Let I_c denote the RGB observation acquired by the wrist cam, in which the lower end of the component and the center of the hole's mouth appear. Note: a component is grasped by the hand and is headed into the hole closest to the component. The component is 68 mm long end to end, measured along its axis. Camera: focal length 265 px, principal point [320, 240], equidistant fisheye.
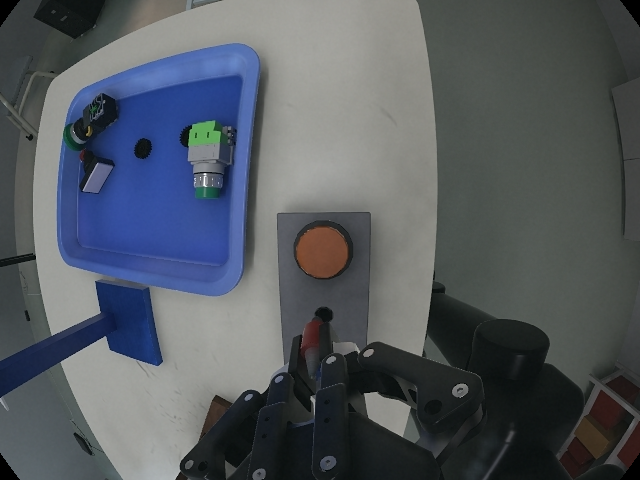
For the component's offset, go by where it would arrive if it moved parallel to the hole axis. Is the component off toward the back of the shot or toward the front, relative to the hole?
Toward the front
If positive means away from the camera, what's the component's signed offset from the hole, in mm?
-2.3 mm
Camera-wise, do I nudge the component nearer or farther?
farther
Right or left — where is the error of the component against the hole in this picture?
Left
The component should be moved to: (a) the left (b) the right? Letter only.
b
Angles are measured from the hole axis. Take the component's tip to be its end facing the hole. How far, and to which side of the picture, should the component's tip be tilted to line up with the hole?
3.5° to the right
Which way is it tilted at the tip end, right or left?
left
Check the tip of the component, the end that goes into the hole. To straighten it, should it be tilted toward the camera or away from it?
Away from it
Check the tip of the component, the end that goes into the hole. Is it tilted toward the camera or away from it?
Toward the camera
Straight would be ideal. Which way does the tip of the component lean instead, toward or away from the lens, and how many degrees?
Toward the lens, 3.0°
